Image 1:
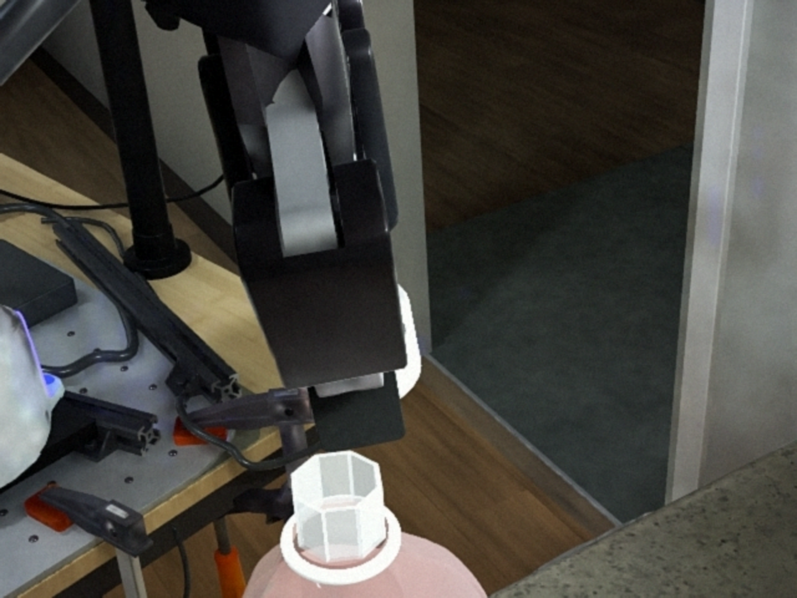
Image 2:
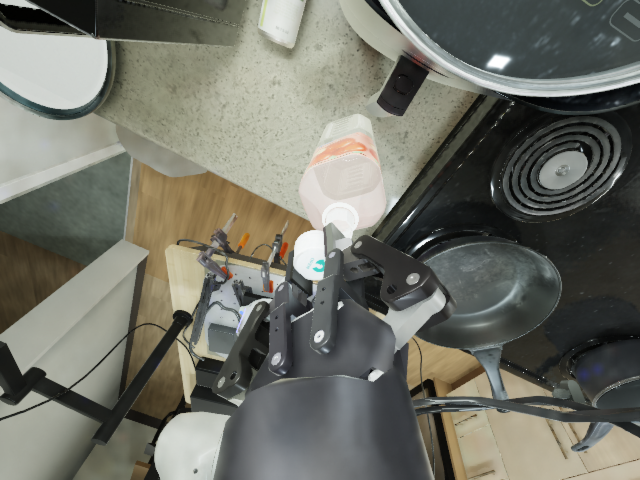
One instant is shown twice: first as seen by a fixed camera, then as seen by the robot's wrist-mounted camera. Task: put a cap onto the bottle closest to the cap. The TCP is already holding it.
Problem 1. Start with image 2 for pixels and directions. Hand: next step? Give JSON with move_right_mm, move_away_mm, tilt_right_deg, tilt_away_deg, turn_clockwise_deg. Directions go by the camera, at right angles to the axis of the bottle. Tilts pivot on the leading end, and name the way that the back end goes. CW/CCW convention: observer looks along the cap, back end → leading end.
{"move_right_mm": 16.0, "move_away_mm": -2.7, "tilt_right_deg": -8, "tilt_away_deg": 2, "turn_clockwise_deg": 0}
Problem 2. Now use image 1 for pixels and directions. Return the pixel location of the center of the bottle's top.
[336, 480]
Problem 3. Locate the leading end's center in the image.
[362, 370]
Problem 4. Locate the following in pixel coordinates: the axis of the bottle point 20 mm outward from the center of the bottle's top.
[330, 420]
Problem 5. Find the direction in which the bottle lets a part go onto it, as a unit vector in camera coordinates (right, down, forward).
[0.05, 0.85, 0.53]
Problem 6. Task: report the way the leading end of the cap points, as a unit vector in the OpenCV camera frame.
[0.11, 0.77, 0.63]
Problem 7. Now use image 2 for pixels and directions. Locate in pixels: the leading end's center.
[315, 247]
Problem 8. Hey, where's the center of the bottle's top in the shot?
[338, 231]
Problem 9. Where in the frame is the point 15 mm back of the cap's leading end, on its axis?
[315, 258]
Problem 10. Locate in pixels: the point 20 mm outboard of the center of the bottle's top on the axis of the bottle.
[336, 244]
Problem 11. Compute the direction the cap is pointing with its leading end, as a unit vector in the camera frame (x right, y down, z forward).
[-0.02, -0.54, 0.84]
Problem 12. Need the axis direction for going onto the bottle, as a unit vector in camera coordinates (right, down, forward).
[0.12, -0.55, 0.83]
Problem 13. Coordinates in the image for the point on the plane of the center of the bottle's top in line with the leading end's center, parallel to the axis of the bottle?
[319, 230]
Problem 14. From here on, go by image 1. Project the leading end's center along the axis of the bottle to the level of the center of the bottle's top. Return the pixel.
[368, 445]
